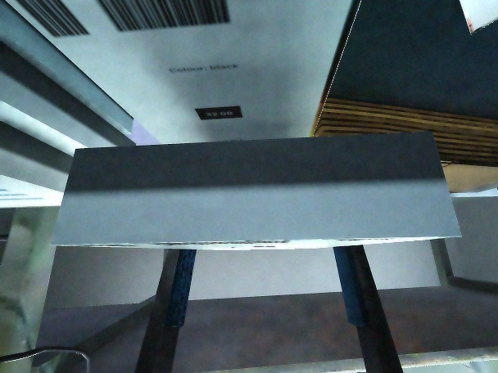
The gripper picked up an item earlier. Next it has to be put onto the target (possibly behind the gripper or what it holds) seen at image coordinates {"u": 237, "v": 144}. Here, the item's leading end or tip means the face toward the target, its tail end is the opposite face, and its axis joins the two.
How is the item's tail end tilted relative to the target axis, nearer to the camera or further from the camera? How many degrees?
Nearer, 1.2°
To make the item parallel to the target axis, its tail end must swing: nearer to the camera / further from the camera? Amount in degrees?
Further, 1.2°
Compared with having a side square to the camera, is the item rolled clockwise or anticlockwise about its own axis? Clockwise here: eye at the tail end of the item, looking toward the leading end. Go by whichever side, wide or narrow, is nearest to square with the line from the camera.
Anticlockwise
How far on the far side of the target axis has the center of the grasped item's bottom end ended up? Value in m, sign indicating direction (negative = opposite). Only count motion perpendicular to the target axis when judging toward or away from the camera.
0.0118
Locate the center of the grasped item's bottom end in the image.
(263, 207)
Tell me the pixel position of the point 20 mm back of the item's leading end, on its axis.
(263, 240)
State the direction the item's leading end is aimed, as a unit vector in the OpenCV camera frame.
[-0.02, -0.96, 0.27]
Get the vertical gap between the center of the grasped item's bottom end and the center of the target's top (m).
0.0362 m
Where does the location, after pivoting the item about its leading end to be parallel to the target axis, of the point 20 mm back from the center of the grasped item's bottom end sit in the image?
(264, 240)
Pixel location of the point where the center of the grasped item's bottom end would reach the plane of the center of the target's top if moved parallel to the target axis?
(260, 153)
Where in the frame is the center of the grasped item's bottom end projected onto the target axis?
(237, 203)
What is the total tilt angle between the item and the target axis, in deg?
1.6°
